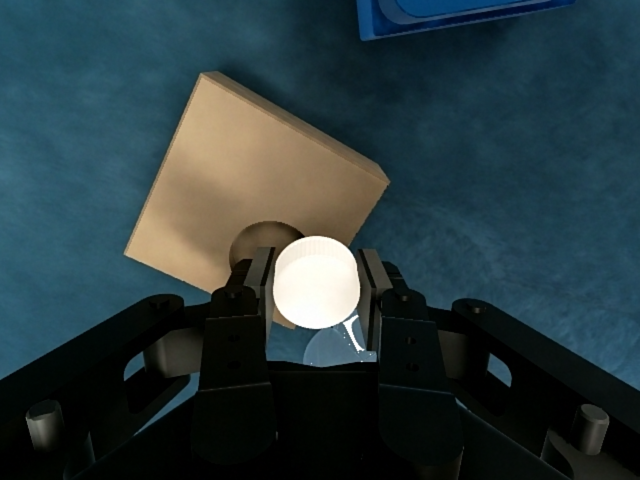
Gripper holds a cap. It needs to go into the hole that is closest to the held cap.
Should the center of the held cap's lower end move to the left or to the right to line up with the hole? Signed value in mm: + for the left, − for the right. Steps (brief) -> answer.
Leading end at (316, 273), hole at (271, 260)
Gap along the axis ≈ 6.3 mm
Pushed straight in, it lands at (315, 265)
Its miss has a component of 44.4 px to the right
Scale that way ≈ 2.52 px/mm
Offset = 44.4 / 2.52 = 17.6 mm
=> +17.6

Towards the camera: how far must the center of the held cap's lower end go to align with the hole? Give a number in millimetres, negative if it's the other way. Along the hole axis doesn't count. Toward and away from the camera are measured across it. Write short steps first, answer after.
Leading end at (316, 273), hole at (271, 260)
Gap along the axis ≈ 6.3 mm
Pushed straight in, it lands at (315, 265)
Its miss has a component of 3.3 px further from the camera
Scale that way ≈ 2.25 px/mm
Offset = 3.3 / 2.25 = 1.5 mm
=> +1.5

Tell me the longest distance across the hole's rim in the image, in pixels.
85

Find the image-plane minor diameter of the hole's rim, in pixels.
75

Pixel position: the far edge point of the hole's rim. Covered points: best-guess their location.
(270, 296)

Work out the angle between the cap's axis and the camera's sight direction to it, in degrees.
31

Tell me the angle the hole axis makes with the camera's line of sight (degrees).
27

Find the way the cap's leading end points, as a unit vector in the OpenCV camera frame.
[-0.03, -0.44, 0.90]
